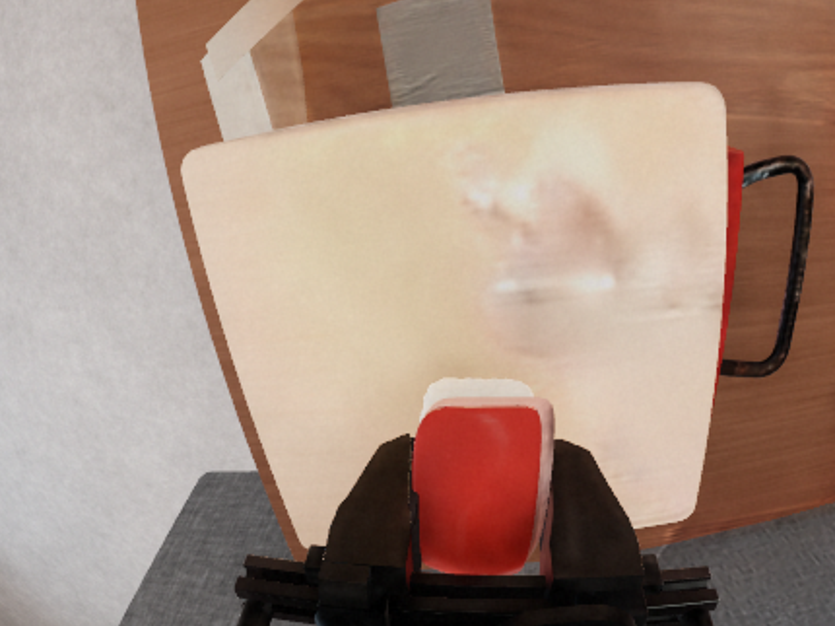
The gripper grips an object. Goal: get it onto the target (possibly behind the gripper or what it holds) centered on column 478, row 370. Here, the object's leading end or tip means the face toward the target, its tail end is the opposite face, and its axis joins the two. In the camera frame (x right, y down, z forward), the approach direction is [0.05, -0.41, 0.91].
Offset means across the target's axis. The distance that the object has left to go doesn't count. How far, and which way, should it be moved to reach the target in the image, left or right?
1.0 mm right

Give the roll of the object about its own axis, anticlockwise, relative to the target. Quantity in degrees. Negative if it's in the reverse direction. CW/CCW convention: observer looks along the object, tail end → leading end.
-7

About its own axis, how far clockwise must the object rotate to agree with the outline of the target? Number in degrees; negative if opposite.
-7

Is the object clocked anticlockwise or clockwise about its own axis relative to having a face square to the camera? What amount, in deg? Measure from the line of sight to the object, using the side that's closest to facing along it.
clockwise, 1°

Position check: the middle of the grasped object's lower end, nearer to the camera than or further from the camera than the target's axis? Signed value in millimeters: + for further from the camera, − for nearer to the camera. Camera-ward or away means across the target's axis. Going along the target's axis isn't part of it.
9.0

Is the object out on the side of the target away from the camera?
Yes
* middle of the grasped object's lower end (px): (477, 450)
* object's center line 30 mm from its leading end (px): (476, 534)
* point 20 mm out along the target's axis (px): (480, 408)
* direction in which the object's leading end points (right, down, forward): [0.08, -0.43, 0.90]
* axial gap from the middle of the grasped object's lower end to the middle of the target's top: 26.7 mm
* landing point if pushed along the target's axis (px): (476, 396)
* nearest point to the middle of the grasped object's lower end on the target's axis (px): (480, 422)
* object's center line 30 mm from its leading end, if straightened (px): (479, 532)
